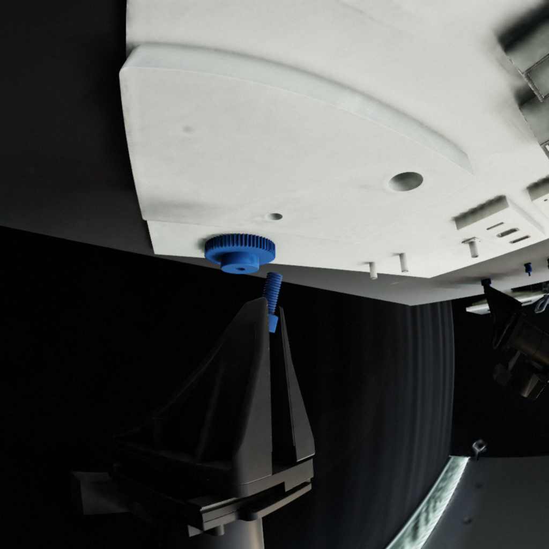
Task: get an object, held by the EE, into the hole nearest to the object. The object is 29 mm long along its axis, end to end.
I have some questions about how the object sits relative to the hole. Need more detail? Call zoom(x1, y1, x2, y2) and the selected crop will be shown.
zoom(210, 170, 380, 340)
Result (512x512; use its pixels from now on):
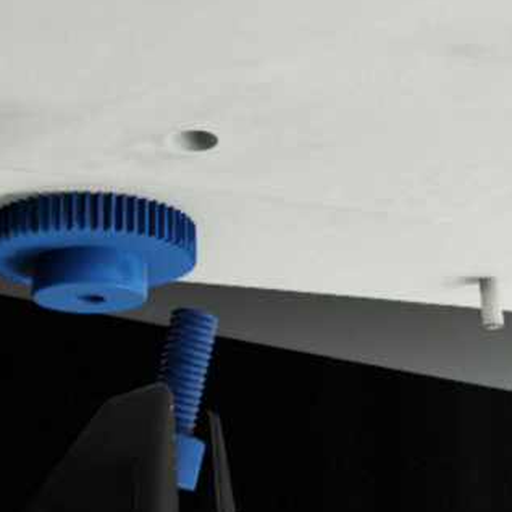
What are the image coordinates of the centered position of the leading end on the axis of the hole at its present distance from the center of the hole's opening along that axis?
(196, 322)
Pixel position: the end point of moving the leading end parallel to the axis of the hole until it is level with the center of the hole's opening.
(192, 130)
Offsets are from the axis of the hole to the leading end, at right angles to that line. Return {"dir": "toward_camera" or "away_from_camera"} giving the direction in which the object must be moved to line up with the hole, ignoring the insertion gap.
{"dir": "away_from_camera"}
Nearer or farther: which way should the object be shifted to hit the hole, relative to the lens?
Farther
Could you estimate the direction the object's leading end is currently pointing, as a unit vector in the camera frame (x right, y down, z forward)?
[0.23, -0.95, 0.23]
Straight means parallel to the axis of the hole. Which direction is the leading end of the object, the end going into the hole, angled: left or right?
right
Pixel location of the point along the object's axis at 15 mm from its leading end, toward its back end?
(174, 402)
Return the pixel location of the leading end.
(195, 315)
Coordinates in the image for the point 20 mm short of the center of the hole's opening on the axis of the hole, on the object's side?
(195, 242)
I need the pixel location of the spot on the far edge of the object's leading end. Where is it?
(195, 321)
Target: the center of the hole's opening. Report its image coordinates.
(193, 141)
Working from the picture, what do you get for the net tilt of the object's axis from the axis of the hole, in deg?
14°
